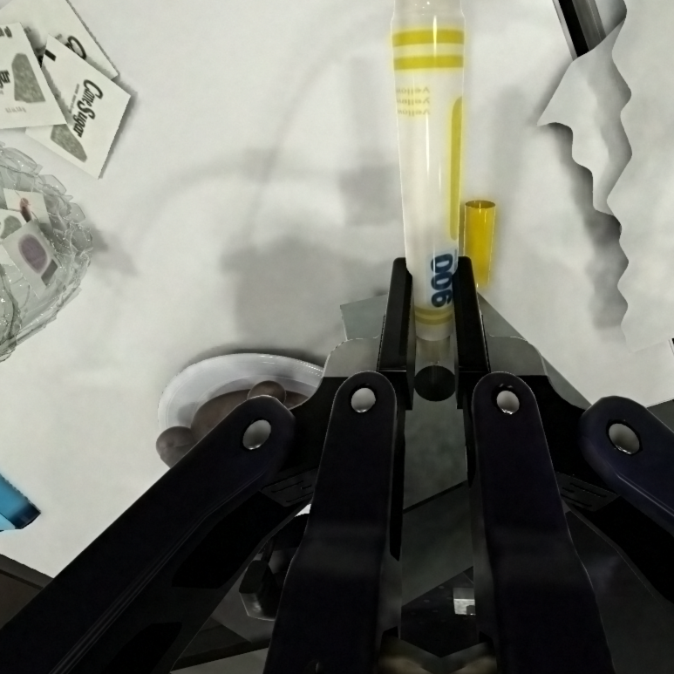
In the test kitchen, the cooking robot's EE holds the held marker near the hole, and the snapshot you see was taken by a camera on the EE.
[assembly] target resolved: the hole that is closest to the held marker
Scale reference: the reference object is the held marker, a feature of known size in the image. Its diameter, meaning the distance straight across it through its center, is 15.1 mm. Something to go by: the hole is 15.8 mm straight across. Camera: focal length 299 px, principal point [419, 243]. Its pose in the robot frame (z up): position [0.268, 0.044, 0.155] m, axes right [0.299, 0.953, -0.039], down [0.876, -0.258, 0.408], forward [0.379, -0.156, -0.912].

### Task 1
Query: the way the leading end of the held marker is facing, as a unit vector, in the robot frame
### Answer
[0.96, -0.27, -0.08]

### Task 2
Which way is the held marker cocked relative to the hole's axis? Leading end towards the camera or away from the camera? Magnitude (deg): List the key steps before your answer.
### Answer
If it were straight, the held marker would be seen about 44° from end-on
It's seen about 39° from end-on
Its back end leans 44 - 39 = 5° towards the camera, so its leading end points away from the camera
=> 5° away

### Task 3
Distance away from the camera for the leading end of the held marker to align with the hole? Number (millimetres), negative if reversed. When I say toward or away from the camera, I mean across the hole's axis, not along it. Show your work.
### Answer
Leading end at [433, 363], hole at [435, 382]
Gap along the axis ≈ 6.9 mm
Pushed straight in, it lands at [434, 377]
Its miss has a component of 5.0 px away from the camera
Scale that way ≈ 2.23 px/mm
Offset = 5.0 / 2.23 = 2.2 mm
=> -2.2

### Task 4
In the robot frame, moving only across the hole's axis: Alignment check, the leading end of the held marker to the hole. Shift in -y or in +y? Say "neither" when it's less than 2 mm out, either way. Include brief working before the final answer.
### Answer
Move right ≈ 0.4 mm, along [0.26, 0.96, -0.01]
Move away from the camera ≈ -2.2 mm, along [0.00, -0.01, -1.00]
y: 0.4 × 0.96 + -2.2 × -0.01 = 0.4 mm
=> neither

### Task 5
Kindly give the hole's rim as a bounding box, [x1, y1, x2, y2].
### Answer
[413, 365, 456, 401]

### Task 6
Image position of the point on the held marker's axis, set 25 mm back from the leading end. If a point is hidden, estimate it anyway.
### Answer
[432, 310]

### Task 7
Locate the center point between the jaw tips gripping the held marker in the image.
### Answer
[432, 277]

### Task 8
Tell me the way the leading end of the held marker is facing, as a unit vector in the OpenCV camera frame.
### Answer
[0.04, 0.88, 0.48]

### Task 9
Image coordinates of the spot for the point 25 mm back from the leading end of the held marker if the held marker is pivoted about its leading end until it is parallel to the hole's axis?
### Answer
[432, 306]
